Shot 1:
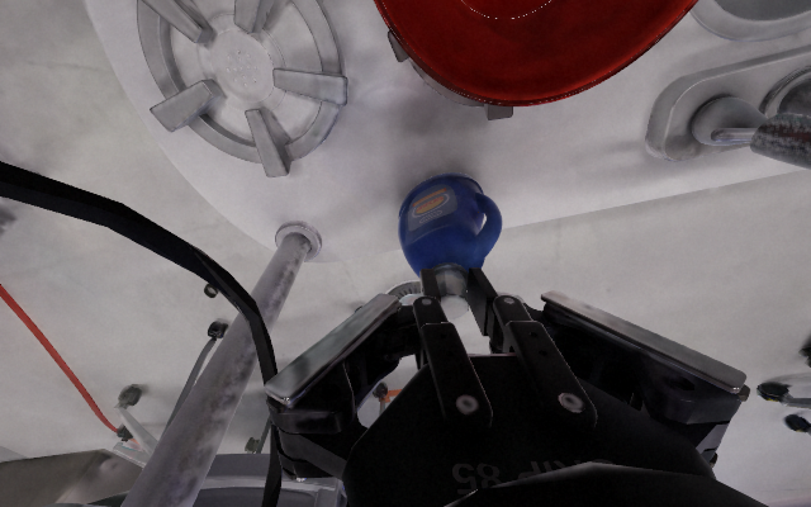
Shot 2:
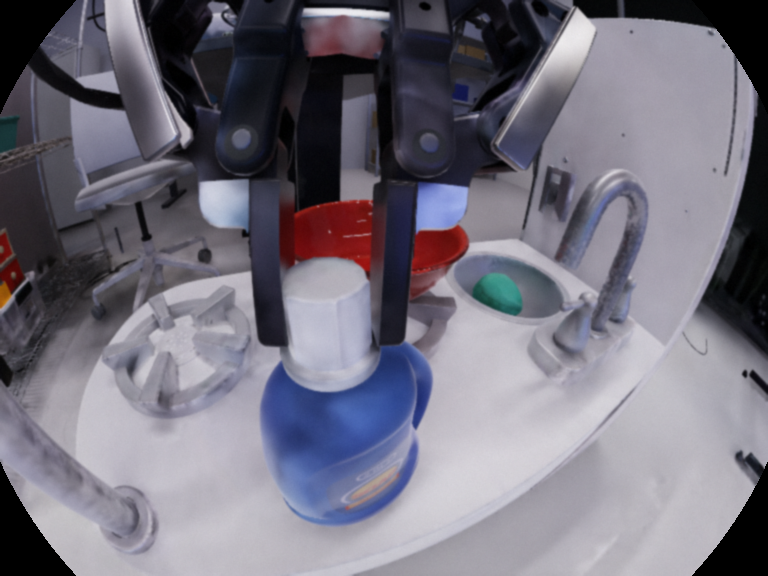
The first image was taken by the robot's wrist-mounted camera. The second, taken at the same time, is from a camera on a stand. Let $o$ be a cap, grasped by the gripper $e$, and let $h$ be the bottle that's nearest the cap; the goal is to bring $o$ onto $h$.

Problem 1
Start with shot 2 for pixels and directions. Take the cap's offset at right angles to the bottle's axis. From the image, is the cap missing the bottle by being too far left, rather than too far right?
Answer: Yes

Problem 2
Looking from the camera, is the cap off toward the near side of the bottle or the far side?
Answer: Near side
